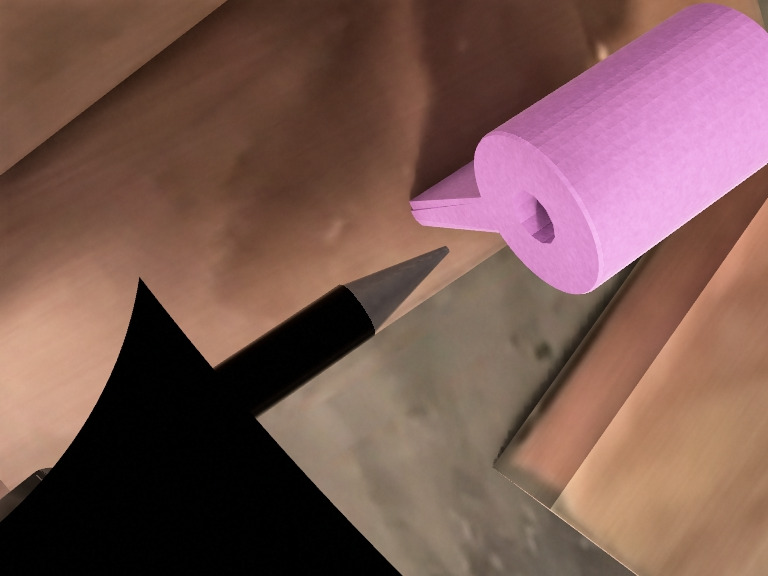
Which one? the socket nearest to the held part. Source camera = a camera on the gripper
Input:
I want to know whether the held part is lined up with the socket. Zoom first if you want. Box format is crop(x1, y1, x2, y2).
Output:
crop(230, 80, 640, 490)
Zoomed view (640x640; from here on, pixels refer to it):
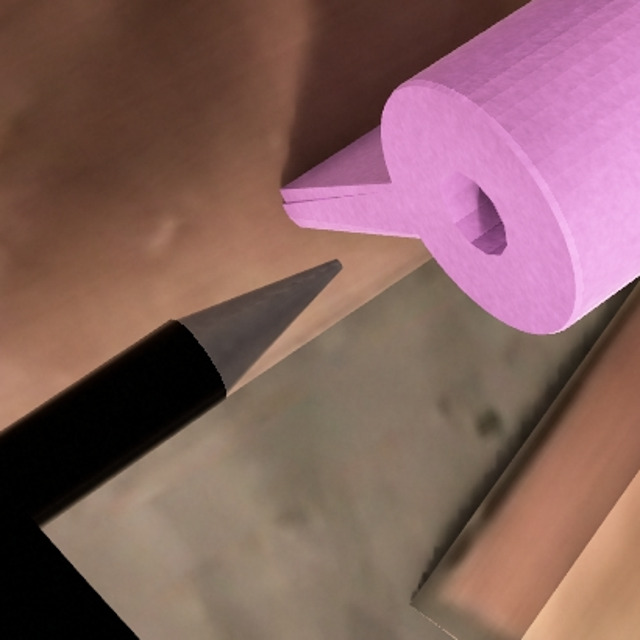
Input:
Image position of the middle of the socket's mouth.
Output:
x=472, y=213
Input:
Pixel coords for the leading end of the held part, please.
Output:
x=338, y=263
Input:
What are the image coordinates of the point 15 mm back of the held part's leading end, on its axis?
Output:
x=188, y=366
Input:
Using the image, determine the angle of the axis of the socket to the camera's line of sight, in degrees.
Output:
65
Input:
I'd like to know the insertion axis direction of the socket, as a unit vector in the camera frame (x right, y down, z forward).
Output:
[0.80, -0.54, 0.26]
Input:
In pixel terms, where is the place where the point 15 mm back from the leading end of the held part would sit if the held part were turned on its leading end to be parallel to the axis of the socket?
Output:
x=187, y=365
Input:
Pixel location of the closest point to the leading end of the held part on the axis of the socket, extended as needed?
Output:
x=325, y=313
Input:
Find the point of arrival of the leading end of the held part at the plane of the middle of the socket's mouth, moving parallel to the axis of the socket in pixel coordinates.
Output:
x=497, y=157
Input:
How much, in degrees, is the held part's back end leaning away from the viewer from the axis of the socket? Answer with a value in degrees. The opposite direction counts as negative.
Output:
+1
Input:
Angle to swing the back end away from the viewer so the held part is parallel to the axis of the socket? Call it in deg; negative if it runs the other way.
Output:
-1
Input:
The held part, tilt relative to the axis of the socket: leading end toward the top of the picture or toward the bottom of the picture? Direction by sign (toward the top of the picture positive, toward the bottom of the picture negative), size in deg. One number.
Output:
0
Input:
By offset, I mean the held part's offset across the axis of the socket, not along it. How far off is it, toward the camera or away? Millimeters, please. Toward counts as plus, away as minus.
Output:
+10 mm
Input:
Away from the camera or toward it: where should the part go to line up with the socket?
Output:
Away from it
